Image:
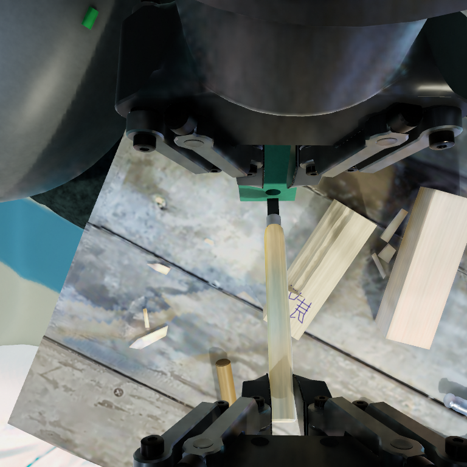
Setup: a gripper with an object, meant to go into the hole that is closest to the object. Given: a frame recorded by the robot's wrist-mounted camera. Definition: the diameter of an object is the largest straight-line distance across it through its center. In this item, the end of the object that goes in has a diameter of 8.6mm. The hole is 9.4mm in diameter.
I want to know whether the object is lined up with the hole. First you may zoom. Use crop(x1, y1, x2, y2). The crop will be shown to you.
crop(210, 170, 310, 270)
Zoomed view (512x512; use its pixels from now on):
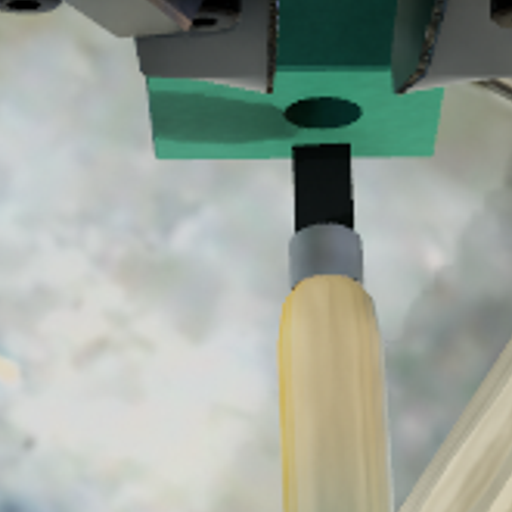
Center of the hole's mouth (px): (322, 113)
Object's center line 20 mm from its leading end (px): (327, 289)
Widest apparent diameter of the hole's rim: 80 px
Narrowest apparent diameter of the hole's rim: 32 px
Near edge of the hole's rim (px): (322, 96)
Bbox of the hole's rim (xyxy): [282, 96, 362, 129]
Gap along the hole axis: 2 mm
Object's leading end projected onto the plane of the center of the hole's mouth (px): (320, 129)
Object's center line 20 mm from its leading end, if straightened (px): (323, 300)
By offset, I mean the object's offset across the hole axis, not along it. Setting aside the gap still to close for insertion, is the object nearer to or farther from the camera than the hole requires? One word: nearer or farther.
farther
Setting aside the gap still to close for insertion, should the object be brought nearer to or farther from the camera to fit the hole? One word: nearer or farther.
nearer
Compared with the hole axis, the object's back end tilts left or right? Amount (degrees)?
2° right
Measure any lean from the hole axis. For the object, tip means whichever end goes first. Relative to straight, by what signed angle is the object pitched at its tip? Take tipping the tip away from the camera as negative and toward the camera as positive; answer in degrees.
-9°
